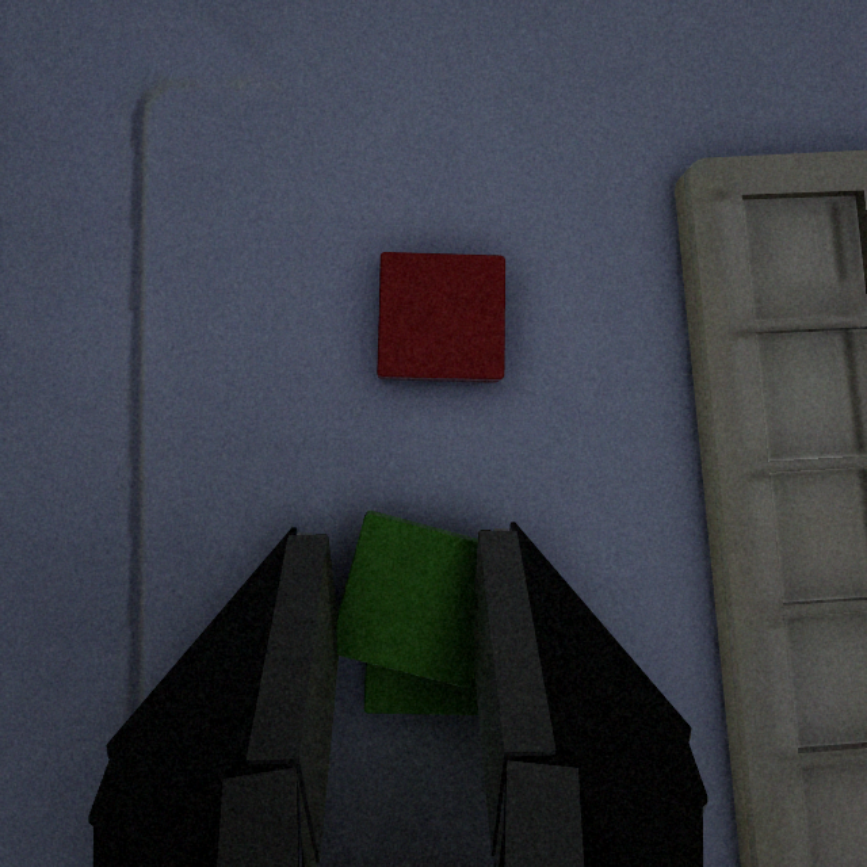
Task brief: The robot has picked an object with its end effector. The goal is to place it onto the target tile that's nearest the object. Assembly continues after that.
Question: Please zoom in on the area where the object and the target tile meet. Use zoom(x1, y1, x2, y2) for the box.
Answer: zoom(240, 330, 660, 750)
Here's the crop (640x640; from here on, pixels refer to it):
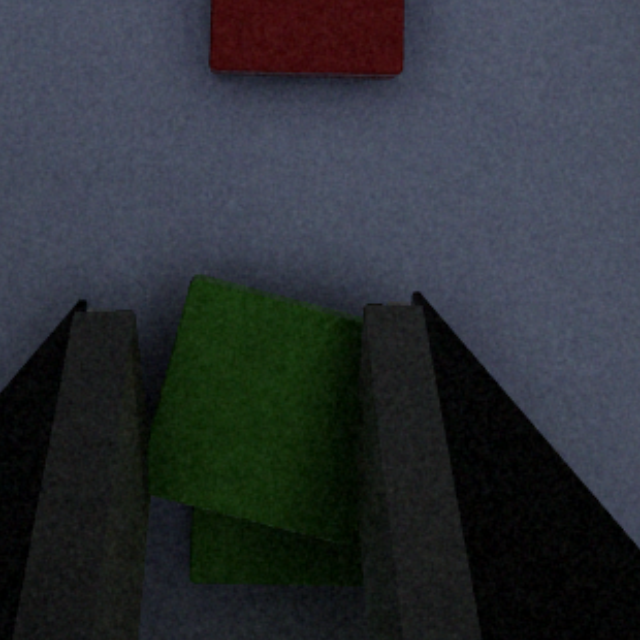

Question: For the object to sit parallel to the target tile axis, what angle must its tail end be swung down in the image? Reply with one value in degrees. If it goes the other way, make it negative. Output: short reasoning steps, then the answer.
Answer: Leading end at (273, 405)
10 mm back along its center line: (273, 441)
If it were straight, that would be at (275, 421)
The difference has a component of 21.0 px down in the image
At about 9.67 px/mm, that's 21.0 / 9.67 = 2.2 mm
Its tail end leans asin(2.2 / 10) = 13° that way, so its leading end points up in the image
So: -13

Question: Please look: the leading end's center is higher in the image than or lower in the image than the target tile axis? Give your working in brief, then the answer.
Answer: Leading end at (273, 405), target tile at (292, 483)
Gap along the axis ≈ 16.5 mm
Pushed straight on, it lands at (269, 385)
Its miss has a component of 99.0 px up in the image
Scale that way ≈ 7.85 px/mm
Offset = 99.0 / 7.85 = 12.6 mm
So: higher

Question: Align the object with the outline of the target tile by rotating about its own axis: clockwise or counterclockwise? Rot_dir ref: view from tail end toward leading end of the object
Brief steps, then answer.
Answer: Across its leading end, its midline runs from (164, 377) to (380, 433)
Matched to the target tile, that would run from (160, 402) to (385, 409)
So it's rolled about 13° clockwise
So: counterclockwise

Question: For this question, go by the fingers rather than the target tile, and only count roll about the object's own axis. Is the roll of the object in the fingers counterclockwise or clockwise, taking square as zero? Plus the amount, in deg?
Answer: 16° clockwise

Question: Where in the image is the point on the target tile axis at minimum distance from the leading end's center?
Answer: (299, 518)
